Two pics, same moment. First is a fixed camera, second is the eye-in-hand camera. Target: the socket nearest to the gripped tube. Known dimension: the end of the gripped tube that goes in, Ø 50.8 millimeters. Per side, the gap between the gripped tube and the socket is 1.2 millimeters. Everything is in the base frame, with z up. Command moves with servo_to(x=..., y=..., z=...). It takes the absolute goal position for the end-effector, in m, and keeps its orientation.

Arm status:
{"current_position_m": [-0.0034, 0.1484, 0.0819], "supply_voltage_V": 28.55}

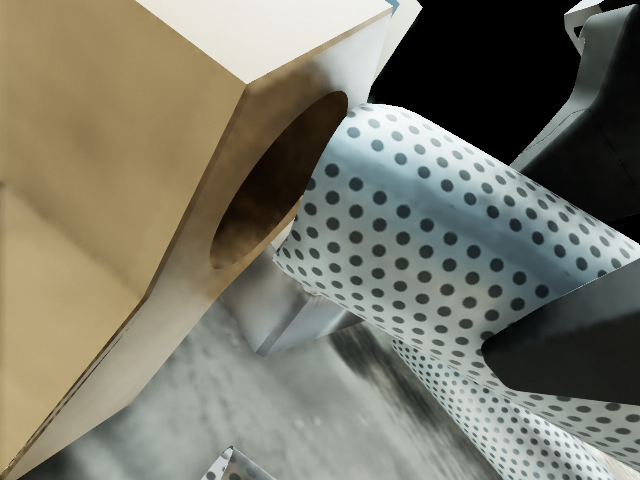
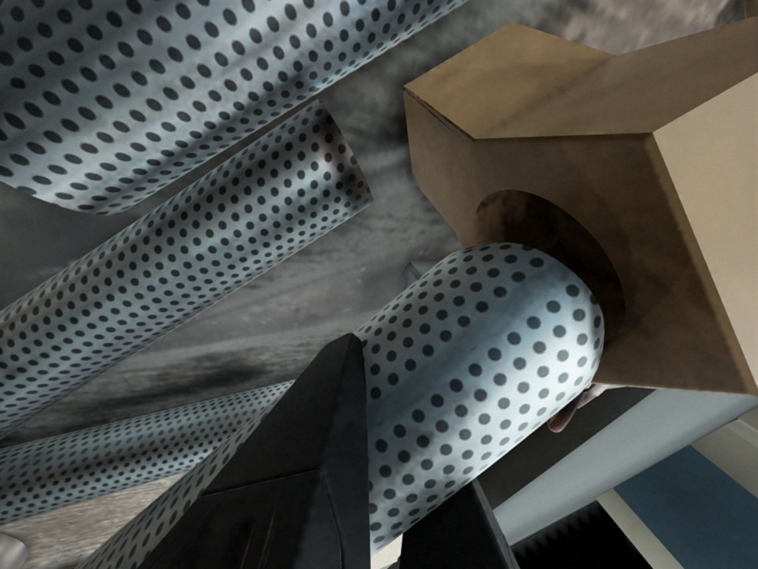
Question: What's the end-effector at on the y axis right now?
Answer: 0.1484
